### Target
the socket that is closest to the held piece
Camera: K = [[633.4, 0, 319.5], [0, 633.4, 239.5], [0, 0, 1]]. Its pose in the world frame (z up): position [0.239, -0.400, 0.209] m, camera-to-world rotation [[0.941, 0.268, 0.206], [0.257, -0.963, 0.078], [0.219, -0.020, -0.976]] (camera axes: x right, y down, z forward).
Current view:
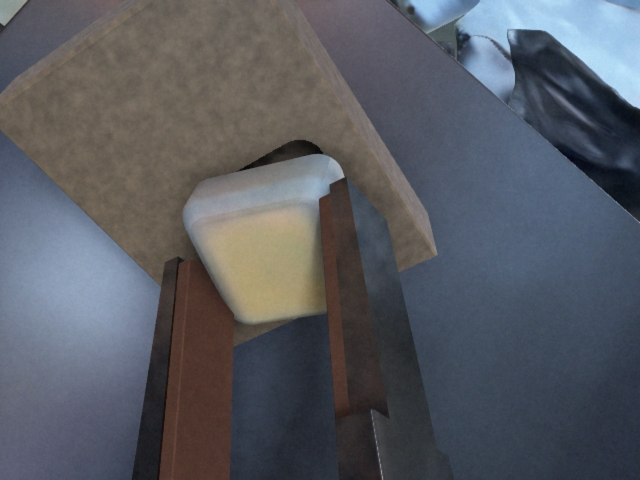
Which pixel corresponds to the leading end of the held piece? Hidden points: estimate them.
(285, 230)
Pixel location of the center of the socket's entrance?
(284, 227)
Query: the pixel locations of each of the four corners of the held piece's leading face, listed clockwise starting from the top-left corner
(187, 180), (336, 146), (379, 277), (244, 299)
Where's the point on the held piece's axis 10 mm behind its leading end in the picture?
(277, 257)
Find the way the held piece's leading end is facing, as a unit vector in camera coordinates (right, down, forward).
[0.14, -0.57, 0.81]
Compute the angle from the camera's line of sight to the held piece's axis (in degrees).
36 degrees
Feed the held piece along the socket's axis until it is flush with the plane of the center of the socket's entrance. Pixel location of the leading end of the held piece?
(286, 220)
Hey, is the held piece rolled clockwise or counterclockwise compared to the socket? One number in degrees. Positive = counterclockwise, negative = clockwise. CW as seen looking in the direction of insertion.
-14
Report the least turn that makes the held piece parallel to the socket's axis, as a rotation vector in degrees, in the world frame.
[-1, 6, 5]
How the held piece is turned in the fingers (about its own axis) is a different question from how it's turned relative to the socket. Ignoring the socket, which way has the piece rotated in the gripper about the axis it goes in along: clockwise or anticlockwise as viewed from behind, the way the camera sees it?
clockwise
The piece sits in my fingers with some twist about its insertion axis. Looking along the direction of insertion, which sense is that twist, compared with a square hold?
Clockwise
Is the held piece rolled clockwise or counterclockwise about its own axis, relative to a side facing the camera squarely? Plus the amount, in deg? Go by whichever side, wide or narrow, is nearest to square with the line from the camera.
counterclockwise, 35 degrees
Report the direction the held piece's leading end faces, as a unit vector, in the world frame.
[0.15, 0.65, -0.75]
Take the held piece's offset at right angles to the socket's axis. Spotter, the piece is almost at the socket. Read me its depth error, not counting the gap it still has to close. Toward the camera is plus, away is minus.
+1.8 mm
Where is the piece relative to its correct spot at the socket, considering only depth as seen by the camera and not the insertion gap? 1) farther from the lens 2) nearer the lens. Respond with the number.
2
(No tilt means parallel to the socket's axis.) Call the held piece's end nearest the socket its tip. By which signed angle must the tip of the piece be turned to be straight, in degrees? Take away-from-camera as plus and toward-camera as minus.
-2°
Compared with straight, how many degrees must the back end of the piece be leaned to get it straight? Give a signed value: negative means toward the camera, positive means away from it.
+2°
